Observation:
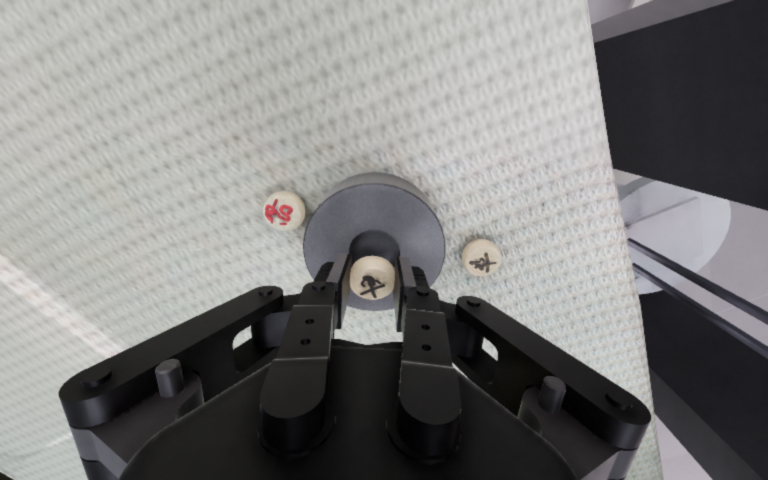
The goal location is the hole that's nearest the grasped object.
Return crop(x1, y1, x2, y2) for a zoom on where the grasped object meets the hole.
crop(320, 210, 420, 310)
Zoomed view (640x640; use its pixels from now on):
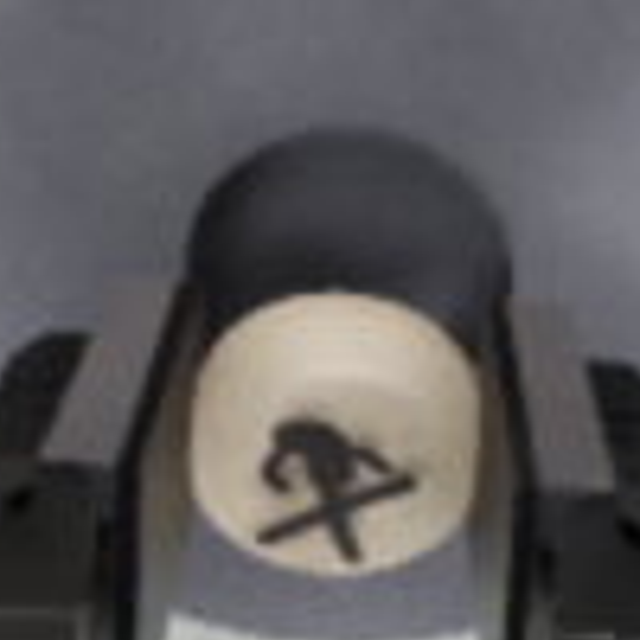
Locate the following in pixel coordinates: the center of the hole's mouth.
[347, 279]
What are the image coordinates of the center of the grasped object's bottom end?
[338, 392]
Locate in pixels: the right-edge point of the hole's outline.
[511, 291]
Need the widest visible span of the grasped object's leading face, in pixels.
277 px
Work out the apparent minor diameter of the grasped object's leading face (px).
204 px
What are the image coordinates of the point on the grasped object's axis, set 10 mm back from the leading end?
[333, 475]
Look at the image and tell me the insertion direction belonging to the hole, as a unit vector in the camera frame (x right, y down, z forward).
[0.00, -0.41, 0.91]
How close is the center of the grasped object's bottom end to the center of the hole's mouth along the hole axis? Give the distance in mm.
12.3 mm
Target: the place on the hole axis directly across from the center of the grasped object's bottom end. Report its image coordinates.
[343, 345]
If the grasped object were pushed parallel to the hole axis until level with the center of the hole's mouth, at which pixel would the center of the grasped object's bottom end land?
[343, 324]
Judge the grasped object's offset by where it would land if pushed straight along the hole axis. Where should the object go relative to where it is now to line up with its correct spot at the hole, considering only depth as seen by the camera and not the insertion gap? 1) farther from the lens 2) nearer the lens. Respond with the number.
2
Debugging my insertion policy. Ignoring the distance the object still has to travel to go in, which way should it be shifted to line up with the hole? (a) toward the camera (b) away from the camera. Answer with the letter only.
a
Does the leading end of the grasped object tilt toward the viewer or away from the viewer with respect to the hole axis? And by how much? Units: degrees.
Toward, 12°
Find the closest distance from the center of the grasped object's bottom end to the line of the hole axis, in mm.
4.6 mm
